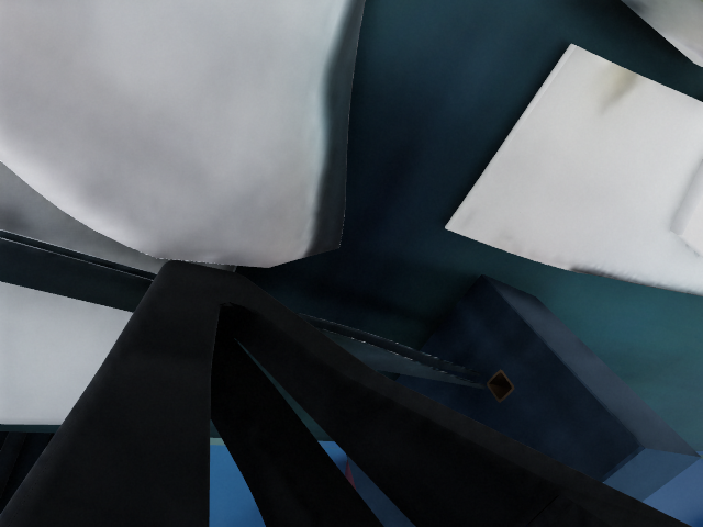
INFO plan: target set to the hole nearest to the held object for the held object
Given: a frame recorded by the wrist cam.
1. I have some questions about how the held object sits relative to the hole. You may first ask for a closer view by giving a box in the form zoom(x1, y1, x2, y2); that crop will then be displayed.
zoom(410, 320, 550, 460)
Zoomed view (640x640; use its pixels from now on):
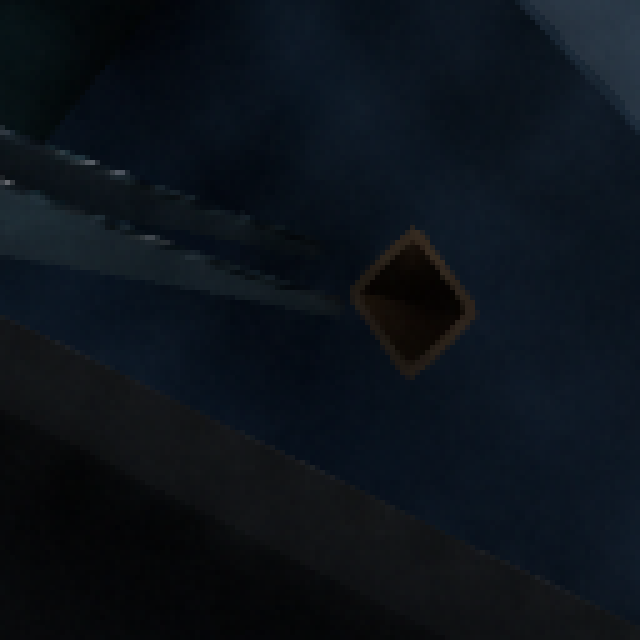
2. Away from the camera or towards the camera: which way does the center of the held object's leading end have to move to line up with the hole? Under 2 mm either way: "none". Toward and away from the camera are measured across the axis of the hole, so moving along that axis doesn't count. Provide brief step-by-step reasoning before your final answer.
Leading end at [327, 278], hole at [411, 302]
Gap along the axis ≈ 2.1 mm
Pushed straight in, it lands at [350, 283]
Its miss has a component of 63.2 px away from the camera
Scale that way ≈ 14.06 px/mm
Offset = 63.2 / 14.06 = 4.5 mm
=> towards
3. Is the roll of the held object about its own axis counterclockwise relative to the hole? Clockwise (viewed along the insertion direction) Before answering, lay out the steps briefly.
Across its leading end, its midline runs from [313, 241] to [341, 315]
Matched to the hole, that would run from [307, 247] to [348, 309]
So it's rolled about 14° clockwise
=> no
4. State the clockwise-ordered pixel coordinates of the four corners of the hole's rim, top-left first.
[412, 235], [468, 310], [410, 370], [357, 294]
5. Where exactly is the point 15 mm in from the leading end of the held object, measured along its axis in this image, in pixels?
[150, 231]
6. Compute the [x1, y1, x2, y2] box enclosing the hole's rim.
[357, 235, 468, 370]
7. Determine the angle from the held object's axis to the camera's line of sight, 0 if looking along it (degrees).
40
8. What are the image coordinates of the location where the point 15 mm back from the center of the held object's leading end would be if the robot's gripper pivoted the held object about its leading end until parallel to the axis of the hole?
[150, 236]
